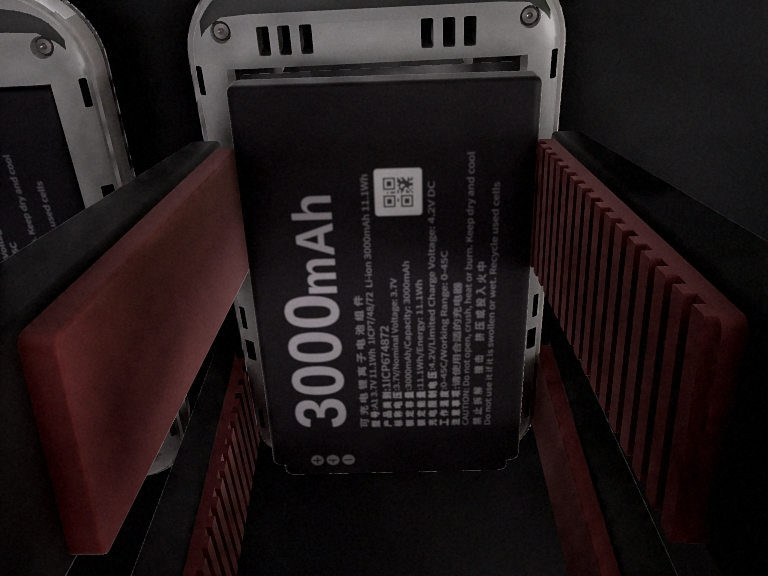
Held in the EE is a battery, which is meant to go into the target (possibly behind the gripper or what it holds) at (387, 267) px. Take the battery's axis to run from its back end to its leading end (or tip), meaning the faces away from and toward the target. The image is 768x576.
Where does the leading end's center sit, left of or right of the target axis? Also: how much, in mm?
0.4 mm right

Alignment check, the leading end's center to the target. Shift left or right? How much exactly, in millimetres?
0.4 mm left

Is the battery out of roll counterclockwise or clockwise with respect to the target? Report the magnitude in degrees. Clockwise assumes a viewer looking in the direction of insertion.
1° clockwise

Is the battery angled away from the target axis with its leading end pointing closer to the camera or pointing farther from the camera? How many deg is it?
5° farther

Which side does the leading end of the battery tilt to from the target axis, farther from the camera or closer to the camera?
farther

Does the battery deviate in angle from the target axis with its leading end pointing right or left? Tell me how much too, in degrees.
1° right

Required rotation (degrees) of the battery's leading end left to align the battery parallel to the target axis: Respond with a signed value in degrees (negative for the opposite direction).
+1

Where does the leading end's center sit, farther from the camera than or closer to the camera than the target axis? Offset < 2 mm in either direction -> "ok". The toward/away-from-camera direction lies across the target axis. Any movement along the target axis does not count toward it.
ok

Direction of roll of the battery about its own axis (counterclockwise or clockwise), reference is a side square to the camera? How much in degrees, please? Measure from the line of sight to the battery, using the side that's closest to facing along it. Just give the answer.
1° counterclockwise

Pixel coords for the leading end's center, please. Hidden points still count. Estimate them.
x=390, y=287

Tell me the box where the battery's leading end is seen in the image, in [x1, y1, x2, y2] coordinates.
[232, 68, 536, 455]

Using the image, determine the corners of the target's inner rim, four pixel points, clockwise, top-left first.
x=223, y=67, x=529, y=51, x=508, y=415, x=282, y=426

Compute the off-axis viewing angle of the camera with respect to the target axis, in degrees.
30

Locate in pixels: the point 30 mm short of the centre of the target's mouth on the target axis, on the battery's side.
x=391, y=363

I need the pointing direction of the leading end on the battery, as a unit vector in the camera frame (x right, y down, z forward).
[0.00, -0.45, 0.89]

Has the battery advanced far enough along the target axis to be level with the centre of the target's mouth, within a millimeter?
no

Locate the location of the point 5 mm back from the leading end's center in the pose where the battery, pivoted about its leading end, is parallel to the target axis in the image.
x=391, y=302

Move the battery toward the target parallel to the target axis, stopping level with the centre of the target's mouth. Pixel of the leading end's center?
x=389, y=266

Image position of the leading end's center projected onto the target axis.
x=388, y=287
